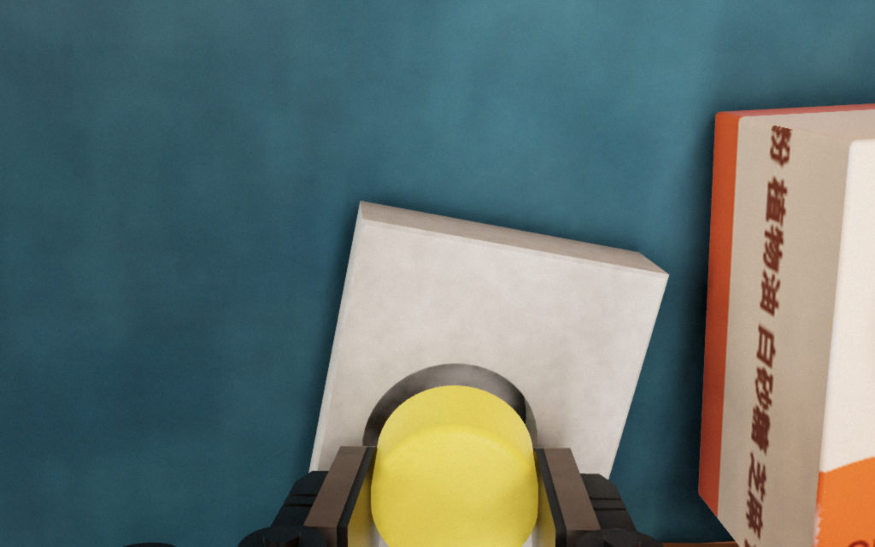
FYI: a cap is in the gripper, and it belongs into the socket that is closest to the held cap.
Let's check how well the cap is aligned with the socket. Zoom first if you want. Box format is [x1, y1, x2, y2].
[340, 237, 650, 547]
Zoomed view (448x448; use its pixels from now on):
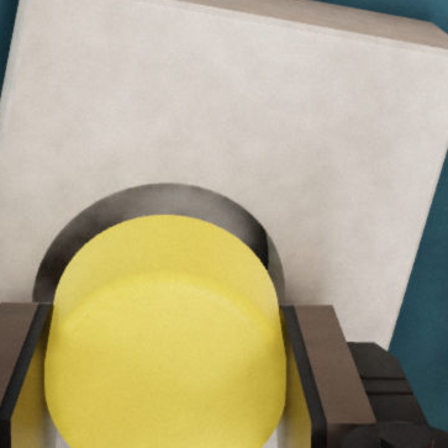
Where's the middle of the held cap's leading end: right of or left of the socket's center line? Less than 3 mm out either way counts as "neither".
neither
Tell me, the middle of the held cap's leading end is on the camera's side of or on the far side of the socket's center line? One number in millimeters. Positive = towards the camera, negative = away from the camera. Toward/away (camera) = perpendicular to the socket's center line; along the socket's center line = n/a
-0.7
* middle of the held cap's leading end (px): (165, 317)
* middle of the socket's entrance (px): (160, 301)
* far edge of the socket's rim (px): (189, 407)
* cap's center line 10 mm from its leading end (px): (165, 356)
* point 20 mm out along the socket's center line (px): (181, 379)
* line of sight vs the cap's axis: 29°
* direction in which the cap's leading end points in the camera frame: [0.02, -0.29, 0.96]
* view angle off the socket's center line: 29°
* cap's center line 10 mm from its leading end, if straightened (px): (176, 356)
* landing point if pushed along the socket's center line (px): (162, 305)
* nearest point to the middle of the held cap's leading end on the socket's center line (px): (163, 313)
